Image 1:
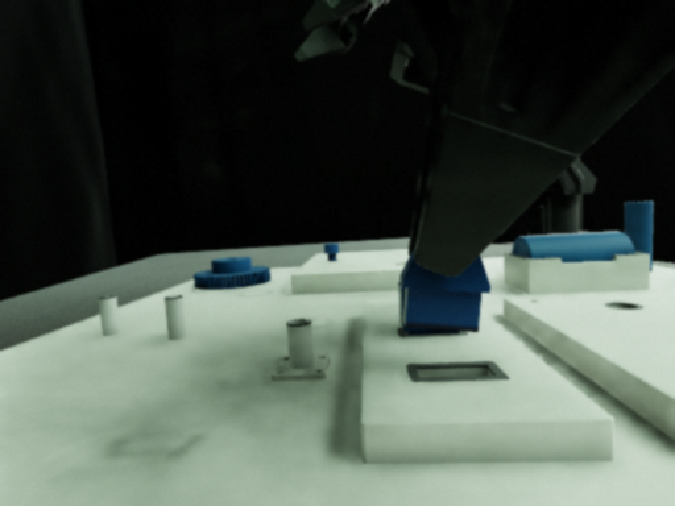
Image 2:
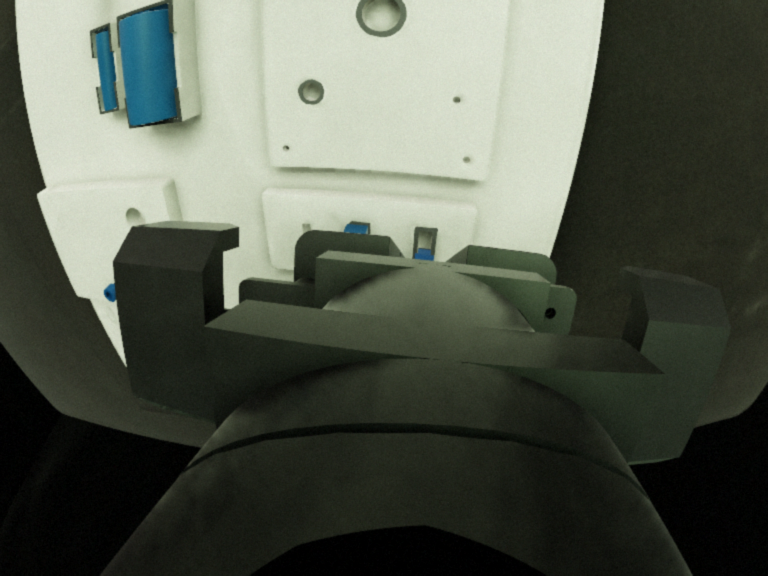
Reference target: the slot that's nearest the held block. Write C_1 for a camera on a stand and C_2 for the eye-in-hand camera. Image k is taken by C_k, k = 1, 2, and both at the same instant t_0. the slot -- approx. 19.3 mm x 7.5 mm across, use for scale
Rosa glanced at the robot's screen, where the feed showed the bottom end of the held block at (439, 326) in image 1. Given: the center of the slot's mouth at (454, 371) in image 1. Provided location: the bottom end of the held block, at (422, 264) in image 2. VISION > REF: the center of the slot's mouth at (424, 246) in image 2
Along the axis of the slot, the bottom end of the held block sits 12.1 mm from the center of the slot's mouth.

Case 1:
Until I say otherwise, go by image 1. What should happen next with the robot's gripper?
Swing the held block's tail end 6° left, pivoting on its leading end. Shift the held block 3 mm right. Then slide it straight in.
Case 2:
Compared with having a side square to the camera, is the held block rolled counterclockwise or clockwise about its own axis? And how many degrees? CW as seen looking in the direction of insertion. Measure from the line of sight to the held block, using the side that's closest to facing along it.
counterclockwise, 11°
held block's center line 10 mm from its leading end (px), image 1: (442, 288)
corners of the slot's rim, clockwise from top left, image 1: (415, 366), (487, 364), (496, 376), (419, 378)
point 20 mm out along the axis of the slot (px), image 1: (452, 296)
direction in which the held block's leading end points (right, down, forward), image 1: [-0.05, 0.99, 0.09]
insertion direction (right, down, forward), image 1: [0.06, 0.99, 0.09]
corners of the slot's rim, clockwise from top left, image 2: (419, 230), (433, 232), (429, 262), (415, 261)
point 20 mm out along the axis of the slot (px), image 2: (423, 267)
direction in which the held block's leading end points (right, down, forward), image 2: [0.12, -0.50, 0.86]
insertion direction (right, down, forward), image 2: [0.11, -0.60, 0.80]
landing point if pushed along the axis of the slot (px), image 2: (423, 252)
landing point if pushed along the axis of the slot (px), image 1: (440, 371)
